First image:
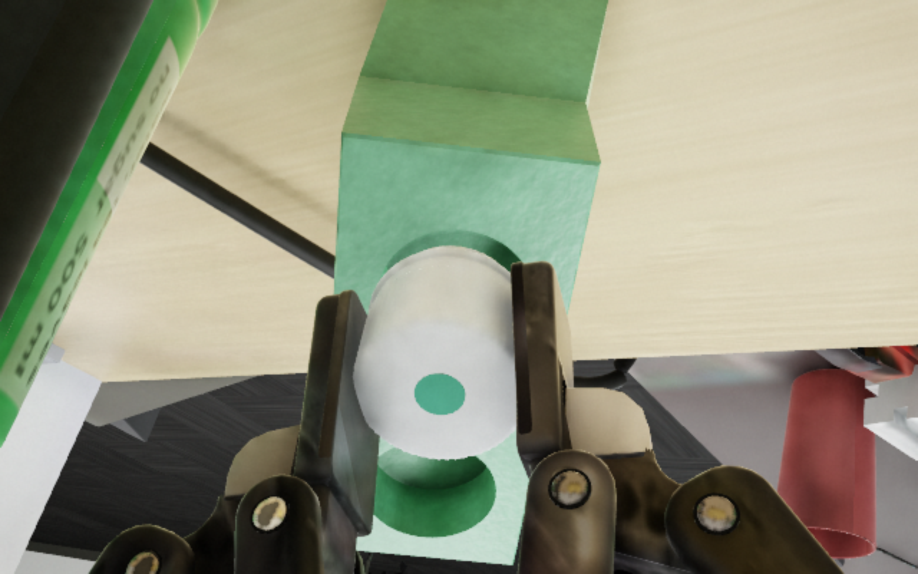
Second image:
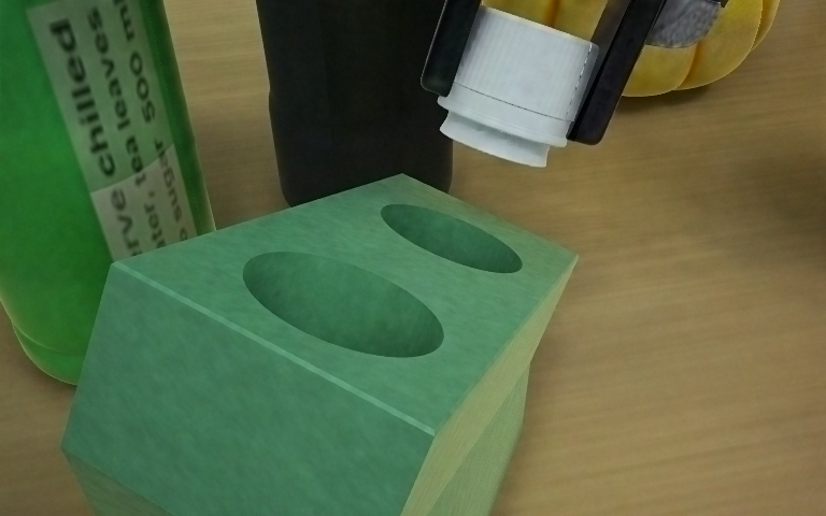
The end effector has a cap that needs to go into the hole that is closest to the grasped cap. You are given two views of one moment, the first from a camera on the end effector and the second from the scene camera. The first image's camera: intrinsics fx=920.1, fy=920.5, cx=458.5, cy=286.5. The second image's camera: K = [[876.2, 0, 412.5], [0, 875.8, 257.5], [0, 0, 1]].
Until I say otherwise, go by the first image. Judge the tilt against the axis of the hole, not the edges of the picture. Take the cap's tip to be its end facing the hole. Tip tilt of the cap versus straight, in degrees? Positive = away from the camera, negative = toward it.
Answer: +2°
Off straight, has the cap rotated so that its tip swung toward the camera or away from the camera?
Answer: Away from the camera
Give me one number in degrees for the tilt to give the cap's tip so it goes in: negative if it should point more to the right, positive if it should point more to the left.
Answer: +3°
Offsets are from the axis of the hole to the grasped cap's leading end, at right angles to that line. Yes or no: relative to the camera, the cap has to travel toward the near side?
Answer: No
